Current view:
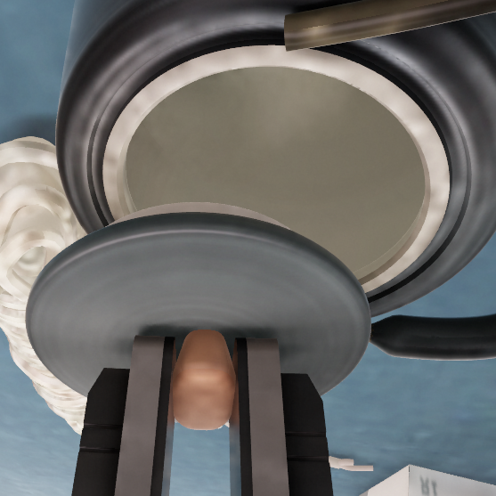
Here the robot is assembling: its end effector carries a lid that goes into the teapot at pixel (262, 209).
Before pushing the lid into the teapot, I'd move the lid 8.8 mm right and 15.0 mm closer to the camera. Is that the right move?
No. Tilt the lid's rear end 9° left and 2° farther from the camera, pivoting on its leading end. Then make that move, and slide it straight in.
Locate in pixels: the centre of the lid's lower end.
(195, 295)
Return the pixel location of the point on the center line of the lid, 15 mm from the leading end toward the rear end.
(192, 360)
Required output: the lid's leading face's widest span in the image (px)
253
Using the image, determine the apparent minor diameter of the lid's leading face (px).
161
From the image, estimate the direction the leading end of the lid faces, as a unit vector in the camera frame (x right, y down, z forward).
[0.07, -0.85, 0.52]
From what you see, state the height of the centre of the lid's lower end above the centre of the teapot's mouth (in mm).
10.6
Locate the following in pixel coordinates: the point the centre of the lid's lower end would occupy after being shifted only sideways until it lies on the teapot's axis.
(254, 253)
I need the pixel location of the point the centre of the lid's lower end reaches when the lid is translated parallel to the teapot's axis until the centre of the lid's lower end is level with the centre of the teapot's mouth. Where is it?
(205, 254)
